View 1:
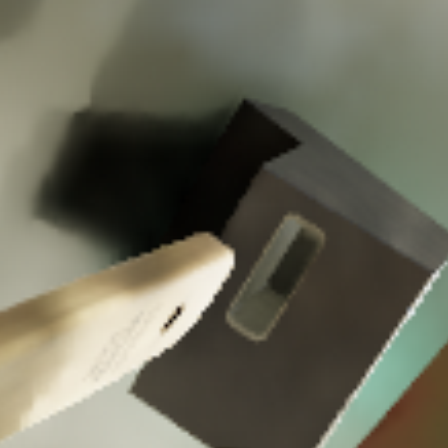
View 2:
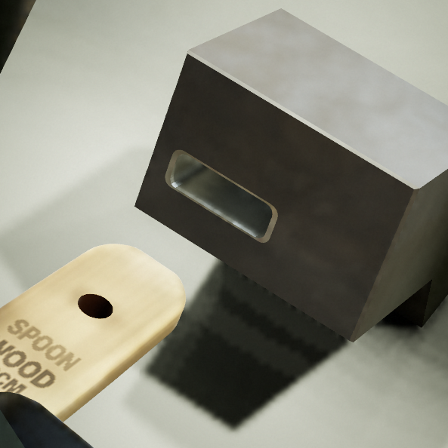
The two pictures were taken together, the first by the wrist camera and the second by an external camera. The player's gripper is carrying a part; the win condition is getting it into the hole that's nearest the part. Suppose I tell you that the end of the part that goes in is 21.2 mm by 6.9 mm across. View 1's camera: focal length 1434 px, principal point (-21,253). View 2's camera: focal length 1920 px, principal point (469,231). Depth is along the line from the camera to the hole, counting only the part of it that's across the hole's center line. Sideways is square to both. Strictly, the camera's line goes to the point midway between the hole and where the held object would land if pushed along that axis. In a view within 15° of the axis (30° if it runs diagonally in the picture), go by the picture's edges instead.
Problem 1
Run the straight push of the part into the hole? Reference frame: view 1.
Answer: Not yet. Swing the part's tail end 4° right, pivoting on its leading end. Twist it 3° counterclockwise, as seen from its tail end. Shift the part 8.1 mm right and 2.6 mm toward the bottom of the picture. Then guide it straight in.
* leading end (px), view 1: (200,282)
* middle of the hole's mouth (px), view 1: (275,278)
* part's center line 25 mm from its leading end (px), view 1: (145,310)
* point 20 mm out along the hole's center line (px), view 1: (247,301)
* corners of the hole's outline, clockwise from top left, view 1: (288,216), (324,239), (262,339), (227,316)
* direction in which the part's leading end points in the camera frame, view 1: [0.47, -0.16, 0.87]
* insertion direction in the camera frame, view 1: [0.41, -0.17, 0.89]
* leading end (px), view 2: (155,272)
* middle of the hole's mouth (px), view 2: (220,195)
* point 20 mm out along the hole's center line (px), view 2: (162,230)
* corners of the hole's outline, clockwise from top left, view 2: (179,150), (275,208), (262,241), (168,183)
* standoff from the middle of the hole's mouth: 20.4 mm
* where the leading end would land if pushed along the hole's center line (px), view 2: (214,235)
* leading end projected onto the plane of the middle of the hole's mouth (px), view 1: (231,260)

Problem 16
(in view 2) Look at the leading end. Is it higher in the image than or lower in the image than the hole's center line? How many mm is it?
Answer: 5.8 mm lower

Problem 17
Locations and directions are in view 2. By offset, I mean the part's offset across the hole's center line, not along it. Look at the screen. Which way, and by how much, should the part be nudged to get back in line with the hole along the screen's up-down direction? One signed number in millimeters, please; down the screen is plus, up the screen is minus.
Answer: -5.8 mm
